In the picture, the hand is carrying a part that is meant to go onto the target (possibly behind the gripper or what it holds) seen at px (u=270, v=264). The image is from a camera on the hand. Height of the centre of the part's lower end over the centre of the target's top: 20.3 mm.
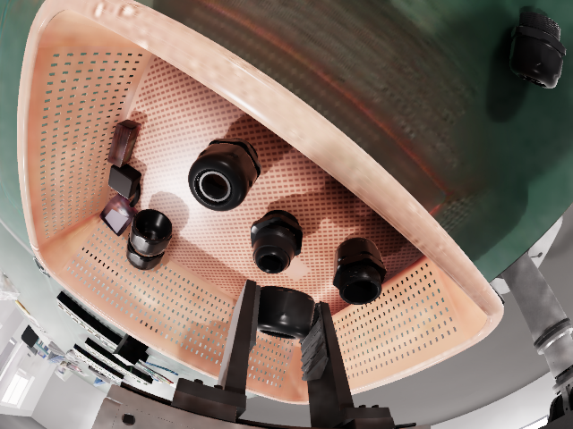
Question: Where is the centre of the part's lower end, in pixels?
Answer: (286, 296)

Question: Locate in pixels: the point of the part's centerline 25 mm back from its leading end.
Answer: (278, 332)

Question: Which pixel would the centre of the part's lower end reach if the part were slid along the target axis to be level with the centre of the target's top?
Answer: (289, 274)

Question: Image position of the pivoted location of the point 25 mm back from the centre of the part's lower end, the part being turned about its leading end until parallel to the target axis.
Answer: (280, 328)

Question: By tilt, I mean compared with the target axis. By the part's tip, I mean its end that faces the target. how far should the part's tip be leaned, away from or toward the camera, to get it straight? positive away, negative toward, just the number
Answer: +22°

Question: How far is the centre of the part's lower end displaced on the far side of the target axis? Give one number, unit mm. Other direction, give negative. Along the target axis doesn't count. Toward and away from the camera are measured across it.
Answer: 6.2

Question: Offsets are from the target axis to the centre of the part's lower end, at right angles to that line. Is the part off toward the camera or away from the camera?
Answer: away from the camera
